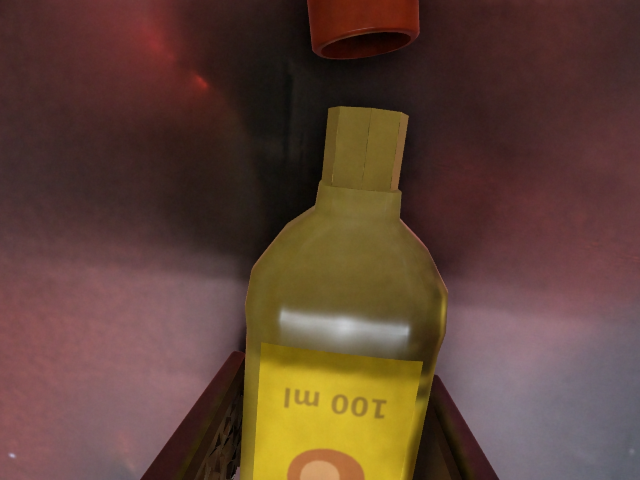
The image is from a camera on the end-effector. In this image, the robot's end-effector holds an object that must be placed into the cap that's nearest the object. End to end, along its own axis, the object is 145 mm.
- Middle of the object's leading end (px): (368, 111)
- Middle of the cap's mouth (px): (365, 46)
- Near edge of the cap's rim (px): (364, 34)
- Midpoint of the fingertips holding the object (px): (329, 407)
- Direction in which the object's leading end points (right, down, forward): [0.10, -0.96, -0.26]
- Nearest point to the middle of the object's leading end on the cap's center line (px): (369, 112)
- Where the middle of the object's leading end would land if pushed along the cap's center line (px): (363, 44)
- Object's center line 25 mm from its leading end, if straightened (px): (377, 233)
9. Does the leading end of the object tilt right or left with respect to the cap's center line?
Right
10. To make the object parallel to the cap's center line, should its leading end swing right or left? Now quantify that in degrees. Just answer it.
12° left
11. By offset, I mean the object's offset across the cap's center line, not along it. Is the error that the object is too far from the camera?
No
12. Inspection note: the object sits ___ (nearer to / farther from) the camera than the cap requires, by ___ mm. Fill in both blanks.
Nearer to, 1.5 mm
